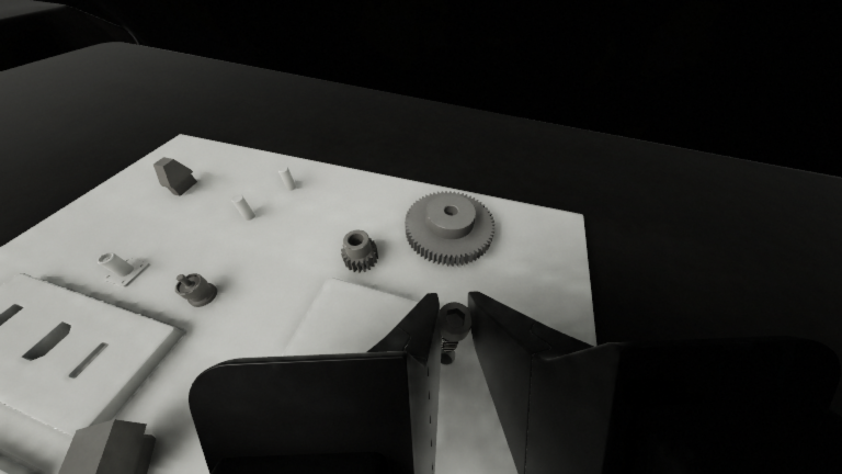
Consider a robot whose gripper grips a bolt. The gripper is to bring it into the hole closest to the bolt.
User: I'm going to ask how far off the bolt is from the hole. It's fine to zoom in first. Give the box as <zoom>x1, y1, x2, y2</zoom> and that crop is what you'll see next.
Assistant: <zoom>400, 280, 510, 390</zoom>
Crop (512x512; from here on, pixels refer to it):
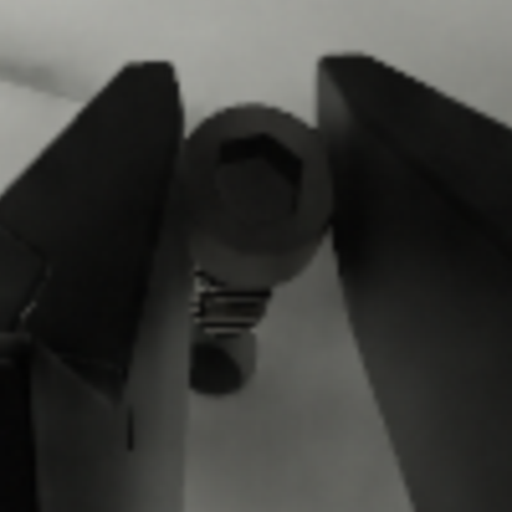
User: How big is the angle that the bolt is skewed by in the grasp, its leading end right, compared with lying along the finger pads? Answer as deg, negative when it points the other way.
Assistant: -3
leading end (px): x=225, y=293
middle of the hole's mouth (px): x=213, y=348
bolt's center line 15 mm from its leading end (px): x=241, y=236
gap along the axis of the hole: 12.3 mm
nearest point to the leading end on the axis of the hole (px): x=223, y=309
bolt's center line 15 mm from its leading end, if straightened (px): x=240, y=235
